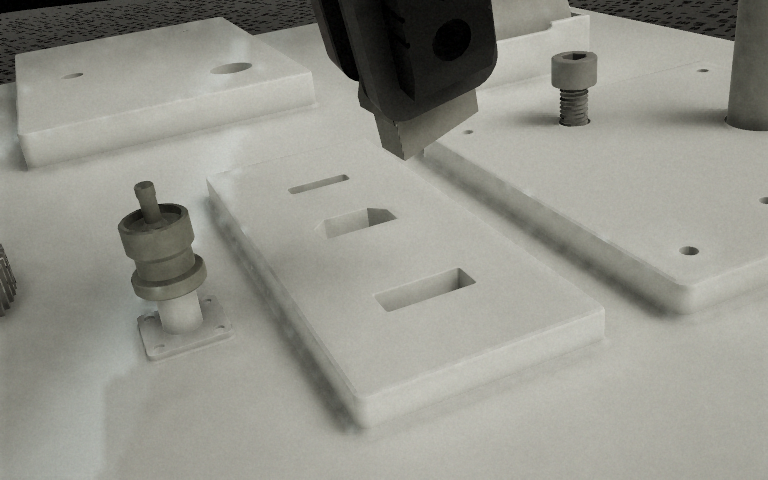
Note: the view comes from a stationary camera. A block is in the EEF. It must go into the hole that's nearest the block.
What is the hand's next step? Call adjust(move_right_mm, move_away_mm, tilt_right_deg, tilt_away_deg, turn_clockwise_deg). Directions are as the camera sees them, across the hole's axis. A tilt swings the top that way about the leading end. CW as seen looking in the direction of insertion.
adjust(-4.0, -6.3, 6, 17, 12)
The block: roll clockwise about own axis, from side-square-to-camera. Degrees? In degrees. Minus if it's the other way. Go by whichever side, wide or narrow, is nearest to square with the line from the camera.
-35
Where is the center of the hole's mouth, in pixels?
(424, 288)
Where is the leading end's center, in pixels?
(430, 129)
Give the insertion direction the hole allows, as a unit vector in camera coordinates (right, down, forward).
[0.11, 0.88, 0.46]
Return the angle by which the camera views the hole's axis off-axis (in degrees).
59
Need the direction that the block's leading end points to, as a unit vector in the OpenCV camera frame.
[0.20, 0.70, 0.68]
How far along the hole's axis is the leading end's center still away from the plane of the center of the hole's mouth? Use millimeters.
30.6 mm
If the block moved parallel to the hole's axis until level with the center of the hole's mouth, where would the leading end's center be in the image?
(442, 271)
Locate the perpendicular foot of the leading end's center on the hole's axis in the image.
(410, 142)
